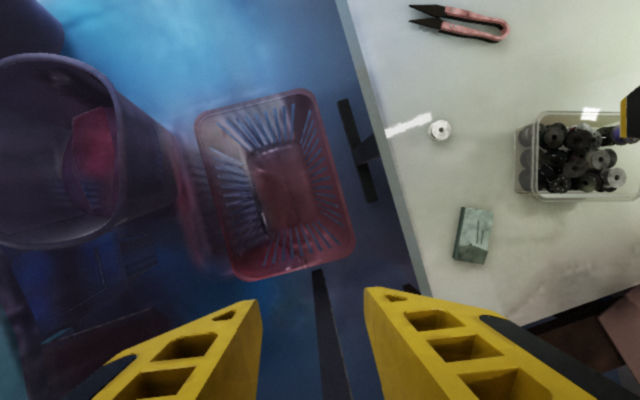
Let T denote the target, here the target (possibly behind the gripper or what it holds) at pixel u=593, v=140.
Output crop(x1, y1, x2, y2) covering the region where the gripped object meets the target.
crop(540, 70, 640, 170)
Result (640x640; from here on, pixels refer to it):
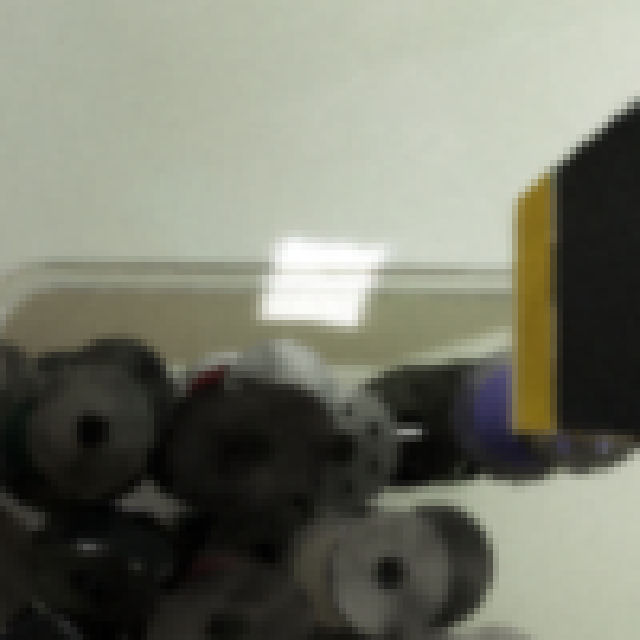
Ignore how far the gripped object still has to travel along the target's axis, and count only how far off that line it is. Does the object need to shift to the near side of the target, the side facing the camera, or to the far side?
far
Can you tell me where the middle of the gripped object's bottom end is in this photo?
[520, 414]
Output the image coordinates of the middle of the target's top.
[342, 448]
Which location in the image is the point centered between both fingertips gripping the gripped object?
[527, 390]
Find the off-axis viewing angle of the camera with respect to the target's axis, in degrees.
49.4
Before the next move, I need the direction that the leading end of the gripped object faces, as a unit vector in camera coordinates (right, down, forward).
[0.02, -0.03, 1.00]
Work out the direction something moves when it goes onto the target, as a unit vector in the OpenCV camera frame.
[-0.06, -0.03, 1.00]
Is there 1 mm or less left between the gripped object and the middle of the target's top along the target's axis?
no
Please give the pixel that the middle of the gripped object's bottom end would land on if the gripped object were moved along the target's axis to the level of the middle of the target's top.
[313, 451]
